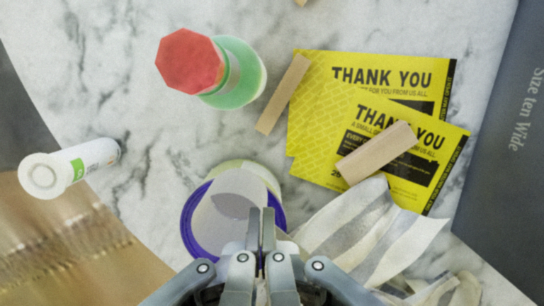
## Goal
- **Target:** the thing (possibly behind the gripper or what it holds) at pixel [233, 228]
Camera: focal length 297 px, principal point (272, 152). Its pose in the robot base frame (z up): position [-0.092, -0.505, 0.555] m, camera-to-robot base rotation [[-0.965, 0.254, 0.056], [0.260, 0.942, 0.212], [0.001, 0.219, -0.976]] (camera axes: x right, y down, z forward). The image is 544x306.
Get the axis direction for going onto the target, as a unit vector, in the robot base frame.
[0.00, 0.00, -1.00]

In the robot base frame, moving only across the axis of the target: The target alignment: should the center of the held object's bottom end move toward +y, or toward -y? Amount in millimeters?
29.1 mm +y

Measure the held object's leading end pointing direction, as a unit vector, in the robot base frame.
[-0.05, -0.06, -1.00]

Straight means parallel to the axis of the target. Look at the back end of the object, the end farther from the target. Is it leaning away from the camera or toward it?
Away

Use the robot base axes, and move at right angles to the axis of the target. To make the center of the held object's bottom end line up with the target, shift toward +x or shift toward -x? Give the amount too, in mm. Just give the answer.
14.3 mm +x

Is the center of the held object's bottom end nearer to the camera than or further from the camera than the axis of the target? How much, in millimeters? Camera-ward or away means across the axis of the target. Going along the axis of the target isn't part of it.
32.3 mm nearer

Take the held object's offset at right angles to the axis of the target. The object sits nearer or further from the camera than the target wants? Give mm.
Nearer, 32.3 mm.
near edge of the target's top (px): (247, 179)
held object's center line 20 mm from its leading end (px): (235, 206)
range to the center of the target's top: 24.9 cm
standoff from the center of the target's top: 6.4 mm
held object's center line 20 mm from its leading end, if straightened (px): (236, 204)
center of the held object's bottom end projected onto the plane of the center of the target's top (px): (239, 191)
